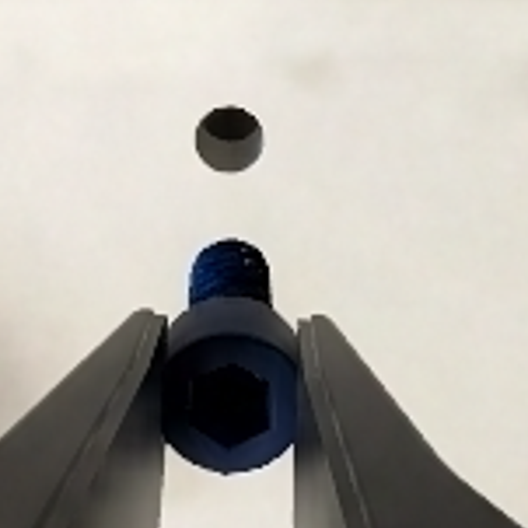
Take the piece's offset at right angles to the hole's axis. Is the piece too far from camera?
Yes

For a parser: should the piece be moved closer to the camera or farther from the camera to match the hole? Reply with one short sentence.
It should be moved closer to the camera.
